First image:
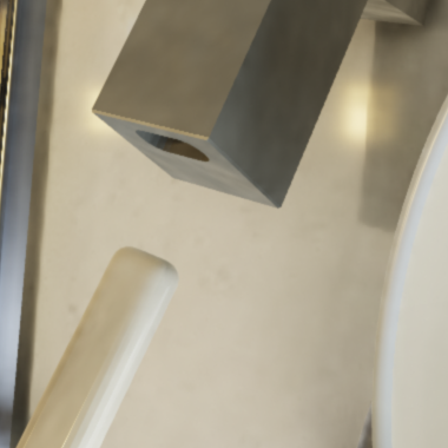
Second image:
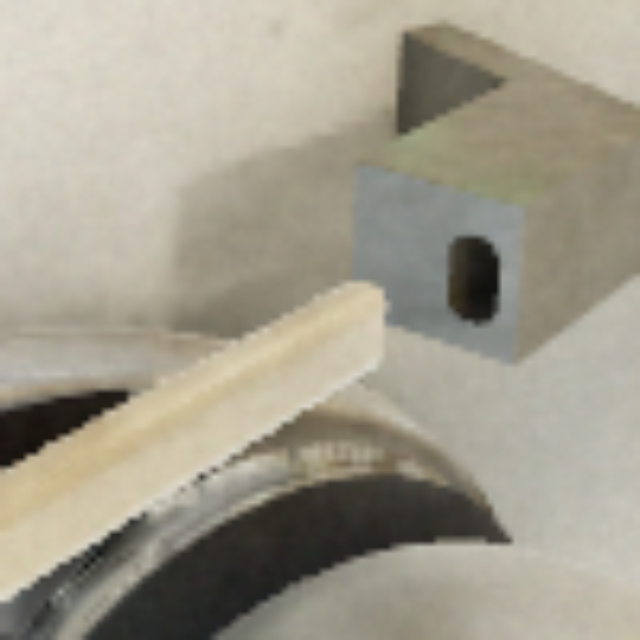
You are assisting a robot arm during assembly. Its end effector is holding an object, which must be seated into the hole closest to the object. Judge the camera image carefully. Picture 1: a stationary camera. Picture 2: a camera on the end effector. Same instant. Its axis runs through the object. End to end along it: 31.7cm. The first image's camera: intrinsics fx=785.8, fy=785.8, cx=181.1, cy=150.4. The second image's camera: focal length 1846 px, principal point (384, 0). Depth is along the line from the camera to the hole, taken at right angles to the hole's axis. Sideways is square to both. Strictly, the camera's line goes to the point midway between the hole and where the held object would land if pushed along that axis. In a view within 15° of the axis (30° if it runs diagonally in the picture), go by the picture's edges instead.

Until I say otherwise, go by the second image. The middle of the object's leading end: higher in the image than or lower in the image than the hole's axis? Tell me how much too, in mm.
Higher, 3.7 mm
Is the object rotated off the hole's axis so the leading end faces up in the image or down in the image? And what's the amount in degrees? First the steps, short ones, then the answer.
Leading end at (371, 318)
50 mm back along its center line: (174, 430)
If it were straight, that would be at (177, 440)
The difference has a component of 10.2 px up in the image
At about 7.05 px/mm, that's 10.2 / 7.05 = 1.4 mm
Its tail end leans asin(1.4 / 50) = 2° that way, so its leading end points down in the image
=> Down, 2 degrees
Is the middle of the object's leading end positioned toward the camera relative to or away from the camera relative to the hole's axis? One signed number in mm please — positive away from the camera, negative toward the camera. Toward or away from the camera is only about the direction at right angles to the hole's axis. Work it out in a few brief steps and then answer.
The second image: leading end at (371, 318), hole at (473, 279)
The first image: leading end at (152, 254), hole at (172, 145)
Let g be the gap along the axis, d the offset away from the second image's camera, and s the offset downward in the second image
s ≈ -3.7 mm
In the second image it looks 17.7 mm out along the axis: 0.61 g + 0.79 d + 0.01 s = 17.7
In the first image it looks 21.4 mm out along the axis: 0.97 g + 0.04 d - 0.23 s = 21.4
Solving: g = 20.9 mm, d = 6.3 mm
=> 6.3
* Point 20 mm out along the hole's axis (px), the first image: (129, 236)
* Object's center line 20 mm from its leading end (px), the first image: (108, 348)
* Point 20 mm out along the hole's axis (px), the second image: (410, 320)
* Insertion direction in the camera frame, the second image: [0.55, -0.21, 0.81]
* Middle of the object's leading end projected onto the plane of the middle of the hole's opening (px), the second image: (438, 277)
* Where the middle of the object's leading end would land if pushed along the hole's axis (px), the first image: (194, 162)
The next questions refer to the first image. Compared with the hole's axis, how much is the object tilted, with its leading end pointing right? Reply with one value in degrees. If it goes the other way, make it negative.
1
